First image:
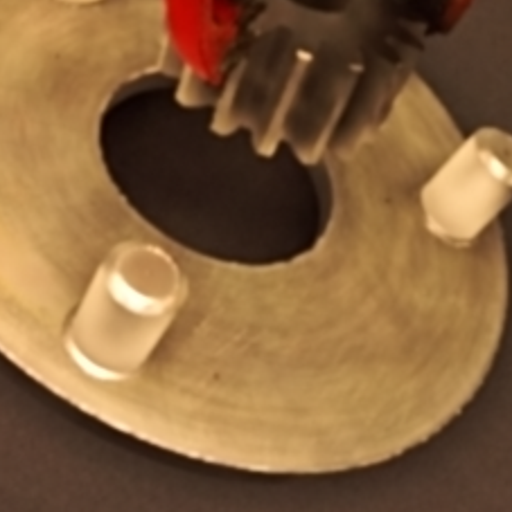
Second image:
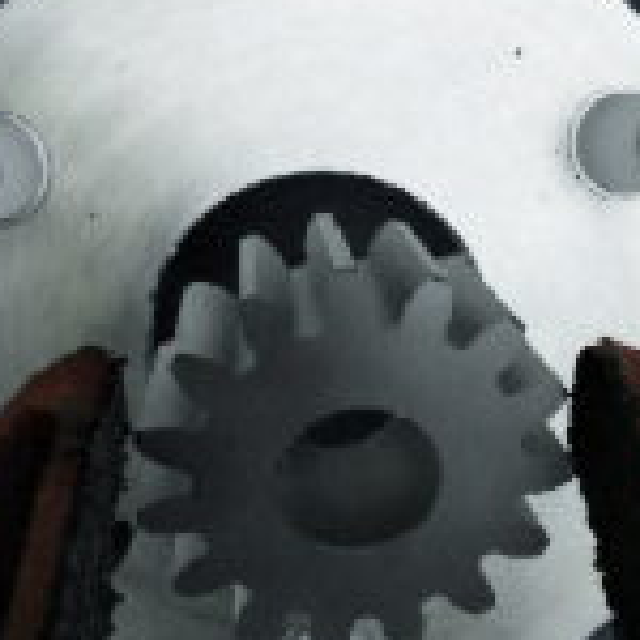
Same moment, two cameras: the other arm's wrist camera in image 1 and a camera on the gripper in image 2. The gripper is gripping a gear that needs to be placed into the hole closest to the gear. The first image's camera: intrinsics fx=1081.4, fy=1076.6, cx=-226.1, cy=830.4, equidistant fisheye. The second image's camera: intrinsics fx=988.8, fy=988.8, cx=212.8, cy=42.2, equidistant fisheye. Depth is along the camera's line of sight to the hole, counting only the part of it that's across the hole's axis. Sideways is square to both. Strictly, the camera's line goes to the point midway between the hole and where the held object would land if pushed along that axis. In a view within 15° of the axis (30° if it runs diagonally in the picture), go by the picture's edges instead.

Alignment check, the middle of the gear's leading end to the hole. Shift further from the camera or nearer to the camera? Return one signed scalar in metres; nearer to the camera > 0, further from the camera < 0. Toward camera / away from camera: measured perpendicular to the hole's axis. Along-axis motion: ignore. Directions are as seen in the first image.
-0.0002
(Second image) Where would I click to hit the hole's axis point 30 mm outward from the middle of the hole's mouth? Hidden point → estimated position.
(338, 396)
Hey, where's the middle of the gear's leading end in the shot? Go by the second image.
(335, 388)
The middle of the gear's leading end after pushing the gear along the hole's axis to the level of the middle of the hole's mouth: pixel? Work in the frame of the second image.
(319, 341)
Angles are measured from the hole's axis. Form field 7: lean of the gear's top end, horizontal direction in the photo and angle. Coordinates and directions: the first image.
Left, 6°
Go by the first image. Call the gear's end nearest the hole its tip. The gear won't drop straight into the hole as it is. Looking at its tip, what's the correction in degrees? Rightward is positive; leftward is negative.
-6°
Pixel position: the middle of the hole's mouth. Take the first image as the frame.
(220, 159)
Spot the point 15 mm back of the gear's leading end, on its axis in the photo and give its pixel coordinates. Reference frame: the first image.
(292, 24)
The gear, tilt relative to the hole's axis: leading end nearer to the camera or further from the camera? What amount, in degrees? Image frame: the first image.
3° nearer
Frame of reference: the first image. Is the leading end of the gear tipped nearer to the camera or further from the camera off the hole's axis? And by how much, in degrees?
3° nearer
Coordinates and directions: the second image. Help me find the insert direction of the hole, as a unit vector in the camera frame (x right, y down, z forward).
[0.04, 0.10, 0.99]
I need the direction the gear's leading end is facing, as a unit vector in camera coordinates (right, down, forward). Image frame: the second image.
[0.03, -0.02, 1.00]
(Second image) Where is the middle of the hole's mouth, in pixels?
(320, 345)
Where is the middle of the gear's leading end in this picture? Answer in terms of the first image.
(270, 81)
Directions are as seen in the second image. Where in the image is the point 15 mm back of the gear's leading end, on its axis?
(348, 439)
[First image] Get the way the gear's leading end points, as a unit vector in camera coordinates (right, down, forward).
[0.09, 0.11, 0.99]
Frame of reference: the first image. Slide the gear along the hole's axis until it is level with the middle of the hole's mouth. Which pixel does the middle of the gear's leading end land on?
(222, 161)
